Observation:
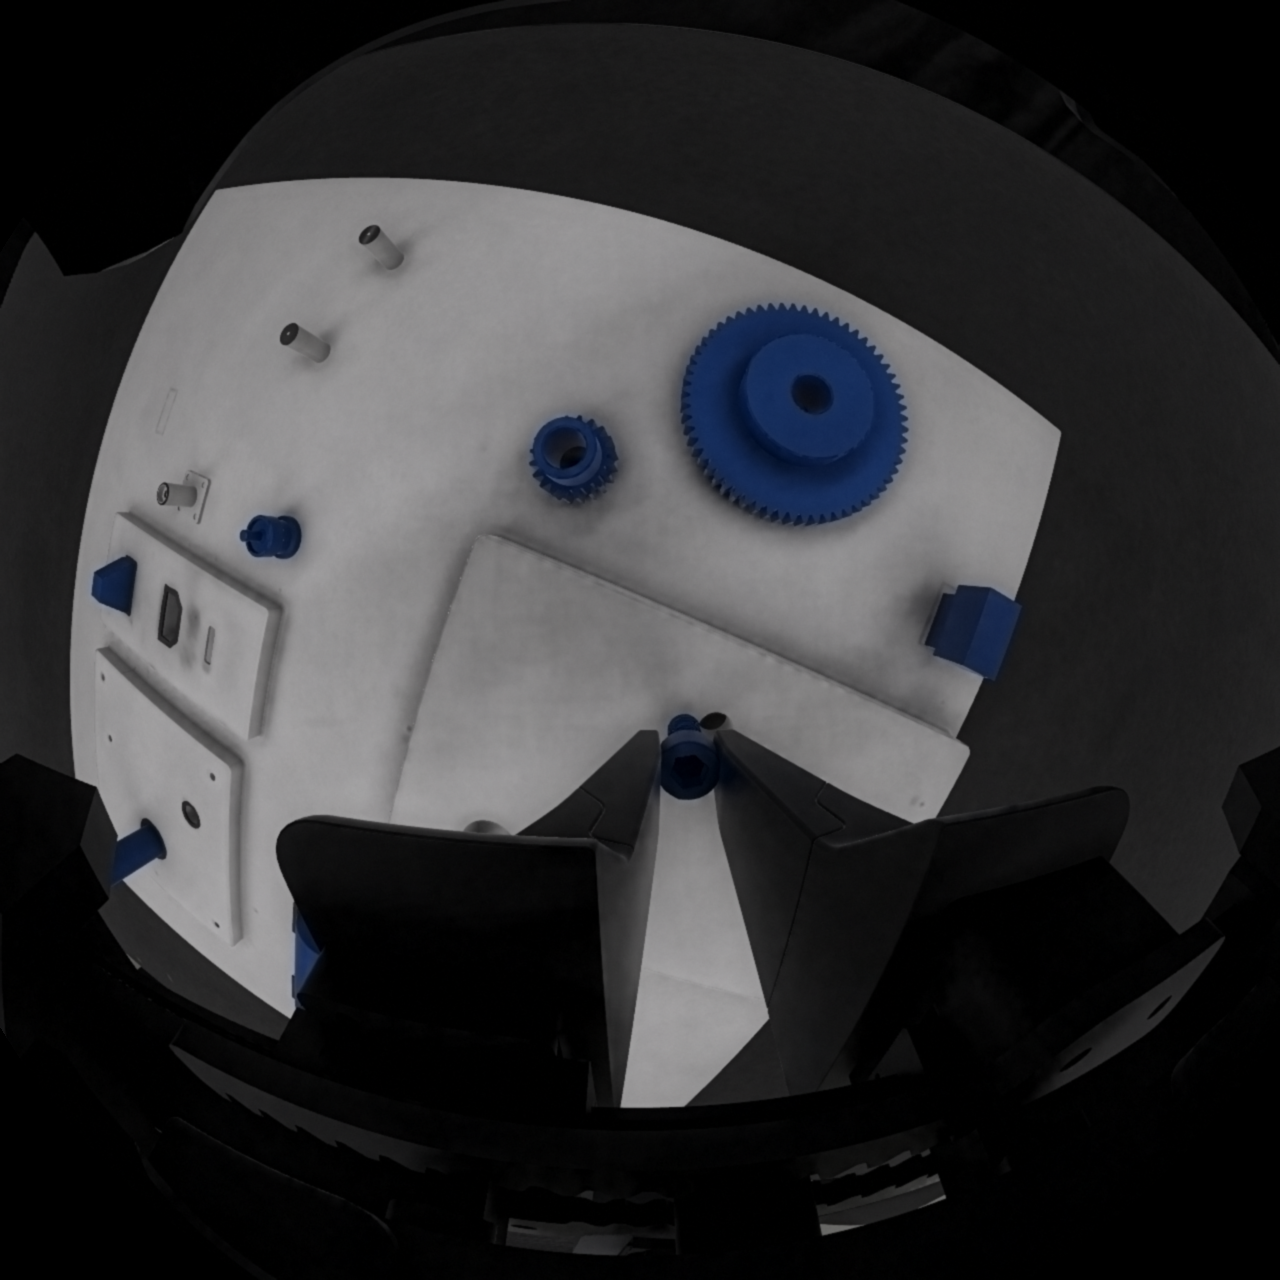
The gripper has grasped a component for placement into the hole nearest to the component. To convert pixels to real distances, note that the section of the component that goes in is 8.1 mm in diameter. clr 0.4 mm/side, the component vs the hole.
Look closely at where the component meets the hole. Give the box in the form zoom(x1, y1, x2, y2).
zoom(580, 670, 750, 840)
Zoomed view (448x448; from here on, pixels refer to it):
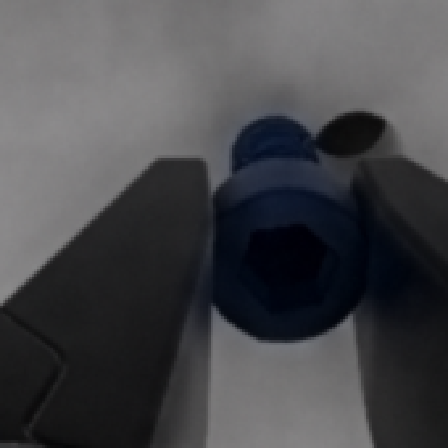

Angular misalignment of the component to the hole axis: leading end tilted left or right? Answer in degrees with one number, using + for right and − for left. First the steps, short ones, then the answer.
Leading end at (273, 155)
20 mm back along its center line: (283, 230)
If it were straight, that would be at (283, 230)
The difference has a component of 0.0 px left
At about 12.51 px/mm, that's 0.0 / 12.51 = 0.0 mm
Its tail end leans asin(0.0 / 20) = 0° that way
Answer: 0

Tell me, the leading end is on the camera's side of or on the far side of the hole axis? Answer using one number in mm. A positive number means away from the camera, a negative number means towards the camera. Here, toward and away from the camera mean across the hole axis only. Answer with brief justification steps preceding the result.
Leading end at (273, 155), hole at (357, 157)
Gap along the axis ≈ 2.8 mm
Pushed straight in, it lands at (272, 146)
Its miss has a component of 29.8 px towards the camera
Scale that way ≈ 9.84 px/mm
Offset = 29.8 / 9.84 = 3.0 mm
Answer: -3.0

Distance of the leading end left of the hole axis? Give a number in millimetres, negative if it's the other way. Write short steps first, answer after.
Leading end at (273, 155), hole at (357, 157)
Gap along the axis ≈ 2.8 mm
Pushed straight in, it lands at (272, 146)
Its miss has a component of 80.6 px left
Scale that way ≈ 10.39 px/mm
Offset = 80.6 / 10.39 = 7.8 mm
Answer: 7.8
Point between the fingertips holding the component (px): (261, 220)
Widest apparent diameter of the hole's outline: 94 px
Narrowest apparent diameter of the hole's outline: 87 px
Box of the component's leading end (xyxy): [230, 114, 316, 196]
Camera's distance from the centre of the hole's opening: 13.2 cm
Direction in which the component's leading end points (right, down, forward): [0.04, -0.13, 0.99]
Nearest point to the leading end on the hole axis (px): (360, 166)
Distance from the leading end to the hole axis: 8.3 mm
